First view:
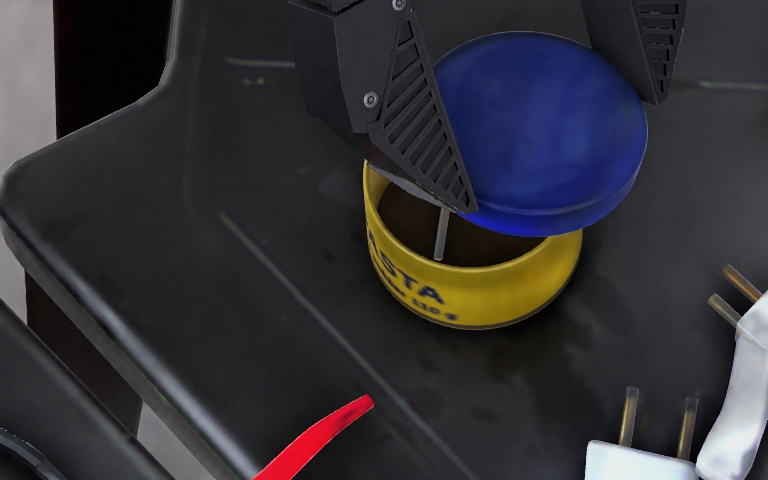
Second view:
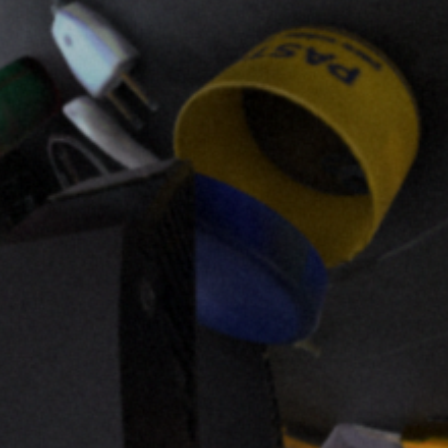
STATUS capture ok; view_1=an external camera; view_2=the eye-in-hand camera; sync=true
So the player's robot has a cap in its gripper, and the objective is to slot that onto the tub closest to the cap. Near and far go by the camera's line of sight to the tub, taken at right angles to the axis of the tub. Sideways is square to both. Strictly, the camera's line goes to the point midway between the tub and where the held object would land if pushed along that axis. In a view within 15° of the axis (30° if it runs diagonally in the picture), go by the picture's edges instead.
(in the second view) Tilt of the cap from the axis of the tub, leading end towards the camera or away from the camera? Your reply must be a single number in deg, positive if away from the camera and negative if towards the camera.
-5
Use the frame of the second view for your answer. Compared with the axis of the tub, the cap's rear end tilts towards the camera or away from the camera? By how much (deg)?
away, 5°
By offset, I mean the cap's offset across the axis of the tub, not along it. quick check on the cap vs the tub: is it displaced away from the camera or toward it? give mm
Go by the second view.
away from the camera, 16.5 mm
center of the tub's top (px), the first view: [470, 174]
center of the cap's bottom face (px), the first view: [526, 148]
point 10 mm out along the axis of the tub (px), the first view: [470, 158]
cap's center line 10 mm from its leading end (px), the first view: [529, 127]
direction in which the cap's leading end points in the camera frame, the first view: [-0.05, 0.60, 0.80]
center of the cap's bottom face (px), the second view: [217, 246]
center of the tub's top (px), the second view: [265, 187]
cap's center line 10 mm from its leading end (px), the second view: [200, 274]
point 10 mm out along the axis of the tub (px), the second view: [246, 209]
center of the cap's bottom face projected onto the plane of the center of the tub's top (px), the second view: [244, 214]
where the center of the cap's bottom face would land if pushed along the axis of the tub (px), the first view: [525, 172]
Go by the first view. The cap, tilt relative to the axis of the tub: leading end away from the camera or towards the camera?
towards
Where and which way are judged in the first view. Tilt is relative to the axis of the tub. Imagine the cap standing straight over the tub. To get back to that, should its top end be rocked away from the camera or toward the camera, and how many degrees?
Toward the camera, 10 degrees.
